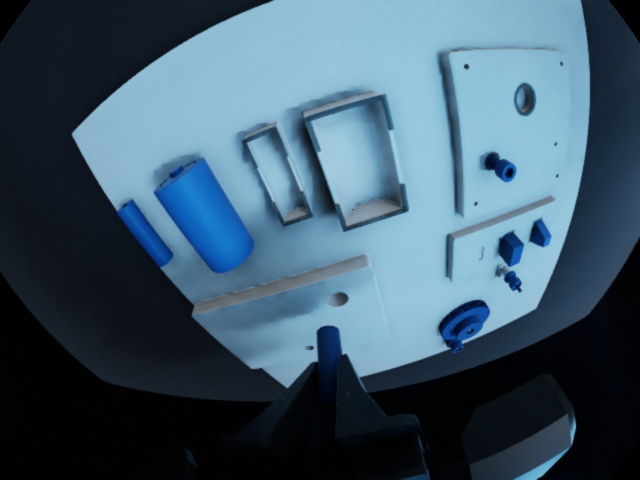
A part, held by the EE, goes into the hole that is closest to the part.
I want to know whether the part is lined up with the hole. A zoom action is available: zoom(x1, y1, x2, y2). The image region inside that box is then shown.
zoom(230, 260, 420, 450)
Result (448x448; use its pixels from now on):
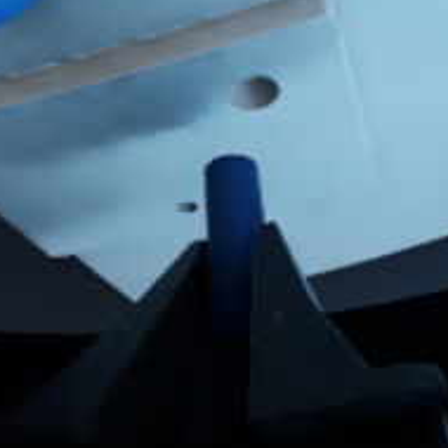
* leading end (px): [230, 170]
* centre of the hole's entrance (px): [253, 94]
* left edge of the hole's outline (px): [226, 98]
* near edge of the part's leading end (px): [227, 153]
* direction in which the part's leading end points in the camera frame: [-0.05, -0.53, 0.85]
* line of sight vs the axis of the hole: 50.5°
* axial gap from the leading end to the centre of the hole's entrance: 26 mm
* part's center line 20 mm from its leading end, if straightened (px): [238, 230]
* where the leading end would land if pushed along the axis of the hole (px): [222, 101]
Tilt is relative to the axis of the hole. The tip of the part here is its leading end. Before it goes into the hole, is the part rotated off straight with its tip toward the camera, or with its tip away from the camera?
It's rotated with its tip away from the camera.
